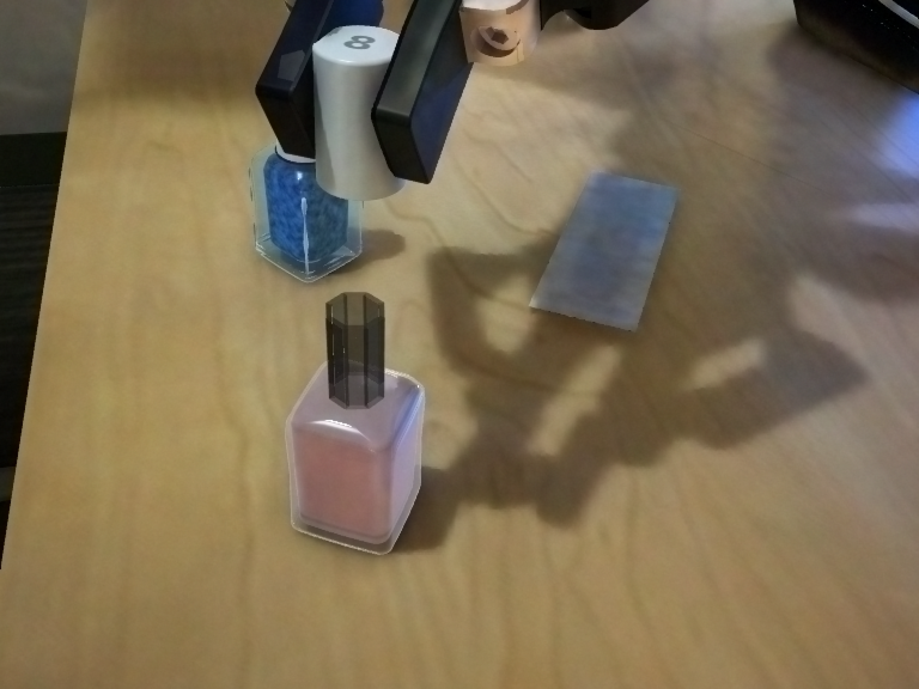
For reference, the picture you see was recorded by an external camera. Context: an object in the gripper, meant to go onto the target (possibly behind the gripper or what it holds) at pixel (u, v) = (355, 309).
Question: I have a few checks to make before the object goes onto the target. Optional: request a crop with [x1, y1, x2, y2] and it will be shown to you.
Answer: [110, 0, 610, 500]
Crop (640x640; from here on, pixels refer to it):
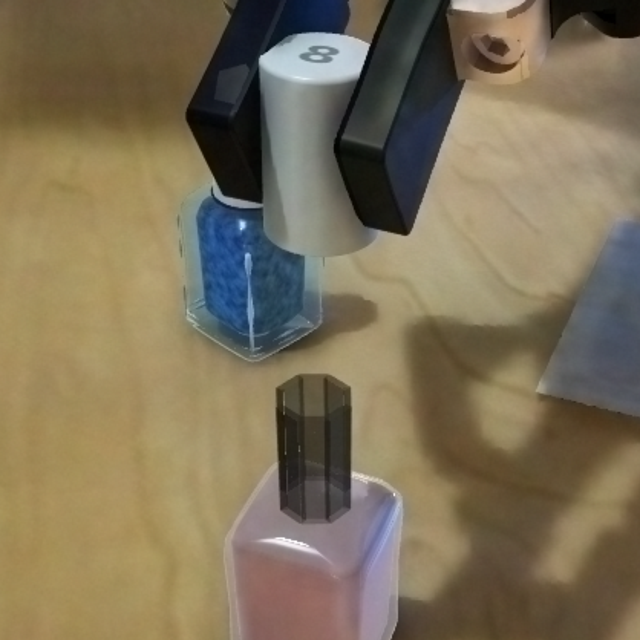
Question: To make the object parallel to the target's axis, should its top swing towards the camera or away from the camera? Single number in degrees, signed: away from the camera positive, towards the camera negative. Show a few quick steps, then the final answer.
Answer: Leading end at [322, 227]
20 mm back along its center line: [320, 104]
If it were straight, that would be at [321, 106]
The difference has a component of 1.2 px away from the camera
At about 3.1 px/mm, that's 1.2 / 3.1 = 0.4 mm
Its top leans asin(0.4 / 20) = 1° that way, so its leading end points towards the camera
=> -1
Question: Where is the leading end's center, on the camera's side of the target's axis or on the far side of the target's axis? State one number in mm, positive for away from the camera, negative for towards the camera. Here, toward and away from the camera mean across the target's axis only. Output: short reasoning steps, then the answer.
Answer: Leading end at [322, 227], target at [313, 396]
Gap along the axis ≈ 31.1 mm
Pushed straight on, it lands at [322, 387]
Its miss has a component of 9.4 px away from the camera
Scale that way ≈ 3.66 px/mm
Offset = 9.4 / 3.66 = 2.6 mm
=> 2.6
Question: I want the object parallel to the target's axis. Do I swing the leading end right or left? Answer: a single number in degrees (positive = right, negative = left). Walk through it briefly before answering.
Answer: Leading end at [322, 227]
20 mm back along its center line: [320, 104]
If it were straight, that would be at [321, 106]
The difference has a component of 1.0 px left
At about 7.01 px/mm, that's 1.0 / 7.01 = 0.1 mm
Its top leans asin(0.1 / 20) = 0° that way
=> 0
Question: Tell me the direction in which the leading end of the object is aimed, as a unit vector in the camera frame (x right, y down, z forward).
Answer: [-0.05, 0.77, 0.63]
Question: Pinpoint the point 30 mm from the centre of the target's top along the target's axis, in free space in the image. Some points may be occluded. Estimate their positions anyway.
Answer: [312, 242]
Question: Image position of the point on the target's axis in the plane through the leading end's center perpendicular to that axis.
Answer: [311, 236]
